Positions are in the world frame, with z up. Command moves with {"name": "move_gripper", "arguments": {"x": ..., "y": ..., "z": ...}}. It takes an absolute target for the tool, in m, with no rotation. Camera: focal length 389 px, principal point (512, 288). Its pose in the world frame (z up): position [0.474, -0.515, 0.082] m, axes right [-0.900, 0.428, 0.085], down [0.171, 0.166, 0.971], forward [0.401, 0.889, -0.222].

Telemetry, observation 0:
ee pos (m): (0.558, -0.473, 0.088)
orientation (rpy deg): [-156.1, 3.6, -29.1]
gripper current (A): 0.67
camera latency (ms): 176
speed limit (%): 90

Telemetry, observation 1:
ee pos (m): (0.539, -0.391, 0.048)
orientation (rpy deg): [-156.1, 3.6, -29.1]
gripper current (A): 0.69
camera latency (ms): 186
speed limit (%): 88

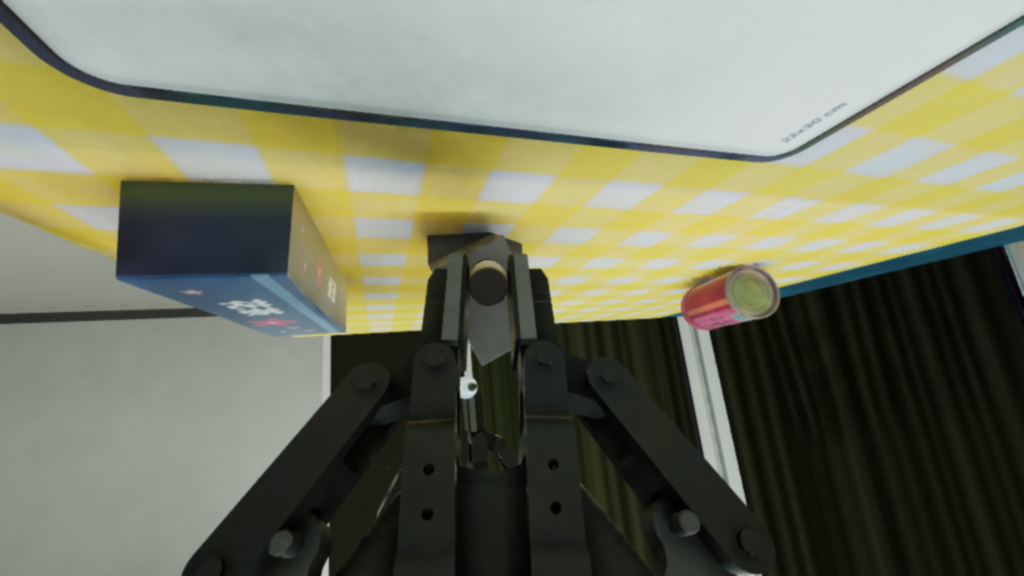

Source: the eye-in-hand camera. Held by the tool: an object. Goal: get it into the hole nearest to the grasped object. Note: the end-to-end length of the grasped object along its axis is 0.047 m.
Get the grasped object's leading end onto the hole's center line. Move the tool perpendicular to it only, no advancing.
{"name": "move_gripper", "arguments": {"x": 0.537, "y": -0.388, "z": 0.049}}
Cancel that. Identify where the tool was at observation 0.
(0.558, -0.473, 0.088)
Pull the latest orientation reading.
[-156.1, 3.6, -29.1]
